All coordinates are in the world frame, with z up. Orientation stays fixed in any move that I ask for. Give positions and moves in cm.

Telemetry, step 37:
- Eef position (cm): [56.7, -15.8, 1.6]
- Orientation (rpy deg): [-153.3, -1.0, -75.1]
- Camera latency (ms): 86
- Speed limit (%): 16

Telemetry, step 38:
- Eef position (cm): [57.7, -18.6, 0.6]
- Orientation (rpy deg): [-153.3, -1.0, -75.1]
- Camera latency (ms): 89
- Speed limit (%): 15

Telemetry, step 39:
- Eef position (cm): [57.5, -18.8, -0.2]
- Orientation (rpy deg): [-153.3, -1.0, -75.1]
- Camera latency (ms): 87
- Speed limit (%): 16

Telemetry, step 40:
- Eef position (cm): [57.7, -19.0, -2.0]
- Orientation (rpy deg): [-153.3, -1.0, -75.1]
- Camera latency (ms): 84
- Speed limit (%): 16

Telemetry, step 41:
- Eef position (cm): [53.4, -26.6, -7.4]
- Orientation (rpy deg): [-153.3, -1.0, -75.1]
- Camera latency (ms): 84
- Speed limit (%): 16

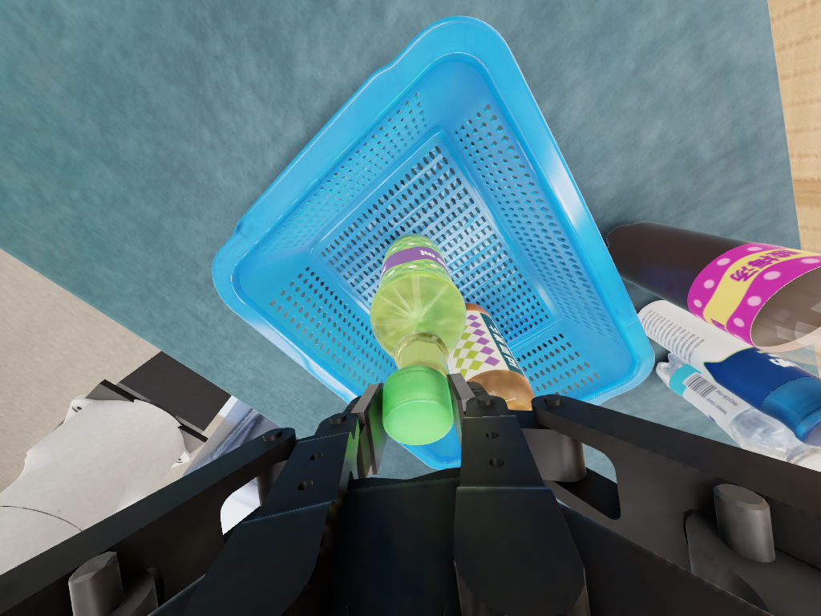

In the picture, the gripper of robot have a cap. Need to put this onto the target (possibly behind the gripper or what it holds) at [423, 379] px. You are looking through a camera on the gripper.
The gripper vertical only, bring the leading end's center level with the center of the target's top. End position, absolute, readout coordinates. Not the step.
[53.4, -26.6, -8.1]
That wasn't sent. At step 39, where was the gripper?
[57.5, -18.8, -0.2]
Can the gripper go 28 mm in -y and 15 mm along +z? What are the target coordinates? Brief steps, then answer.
Now at [53.4, -26.6, -7.4]
Move by [0.0, -2.8, 1.5]
x: 53.4 + 0.0 = 53.4
y: -26.6 - 2.8 = -29.4
z: -7.4 + 1.5 = -5.9
So: [53.4, -29.4, -5.9]
